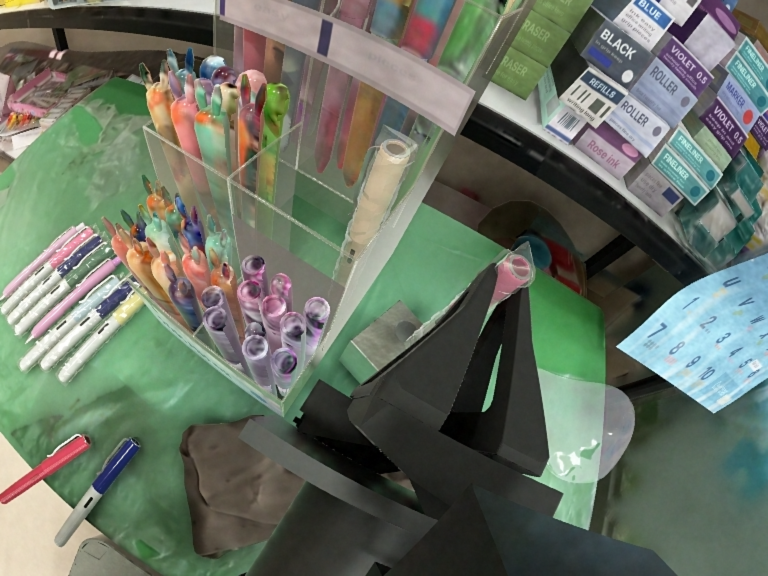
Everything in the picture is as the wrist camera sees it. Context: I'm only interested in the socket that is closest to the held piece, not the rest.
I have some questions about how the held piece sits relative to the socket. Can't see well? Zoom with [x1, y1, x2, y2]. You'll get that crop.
[360, 300, 460, 400]
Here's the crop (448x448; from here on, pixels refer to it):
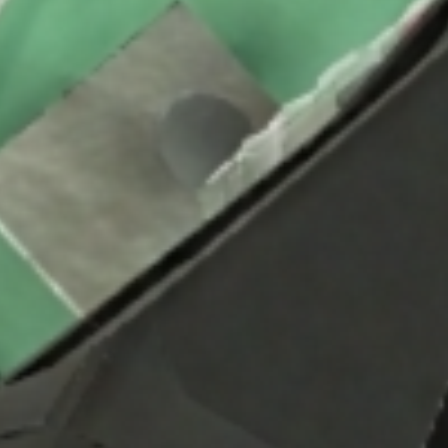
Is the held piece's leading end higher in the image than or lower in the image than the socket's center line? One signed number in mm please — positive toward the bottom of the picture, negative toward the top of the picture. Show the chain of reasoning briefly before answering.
Leading end at (244, 206), socket at (208, 142)
Gap along the axis ≈ 0.8 mm
Pushed straight in, it lands at (243, 207)
Its miss has a component of 62.5 px toward the bottom of the picture
Scale that way ≈ 5.69 px/mm
Offset = 62.5 / 5.69 = 11.0 mm
Final answer: 11.0
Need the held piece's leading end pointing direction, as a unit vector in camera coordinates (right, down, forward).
[-0.22, 0.37, 0.90]
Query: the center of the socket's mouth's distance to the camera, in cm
25.9 cm
